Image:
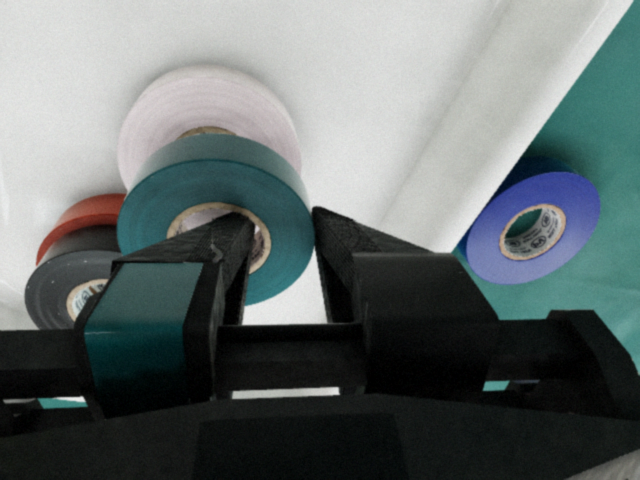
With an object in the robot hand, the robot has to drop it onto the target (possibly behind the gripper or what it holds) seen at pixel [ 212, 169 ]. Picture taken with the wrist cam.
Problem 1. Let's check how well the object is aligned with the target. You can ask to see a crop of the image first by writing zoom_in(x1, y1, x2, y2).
zoom_in(40, 0, 380, 340)
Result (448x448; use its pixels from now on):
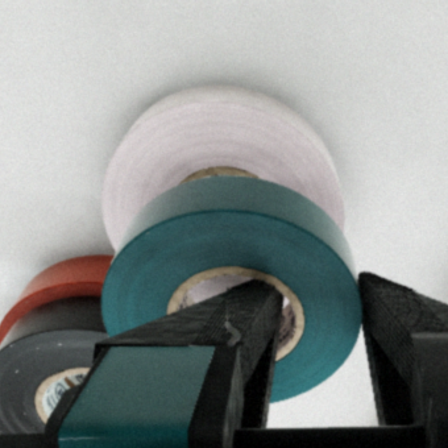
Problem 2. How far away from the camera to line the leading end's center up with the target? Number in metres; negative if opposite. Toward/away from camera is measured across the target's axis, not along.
-0.0089
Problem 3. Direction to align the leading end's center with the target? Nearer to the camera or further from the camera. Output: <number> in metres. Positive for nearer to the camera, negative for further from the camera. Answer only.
+0.0089
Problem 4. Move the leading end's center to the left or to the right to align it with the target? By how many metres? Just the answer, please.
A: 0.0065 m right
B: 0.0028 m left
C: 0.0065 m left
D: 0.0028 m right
C
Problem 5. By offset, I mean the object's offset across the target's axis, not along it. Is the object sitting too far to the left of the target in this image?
No
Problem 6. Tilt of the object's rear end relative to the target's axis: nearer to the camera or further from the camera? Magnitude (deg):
further, 4°
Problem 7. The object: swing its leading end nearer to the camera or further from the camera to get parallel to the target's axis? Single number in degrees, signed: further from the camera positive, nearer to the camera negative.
+4
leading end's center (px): (241, 282)
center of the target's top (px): (227, 223)
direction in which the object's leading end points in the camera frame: [-0.12, -0.63, 0.76]
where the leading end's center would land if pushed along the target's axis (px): (244, 250)
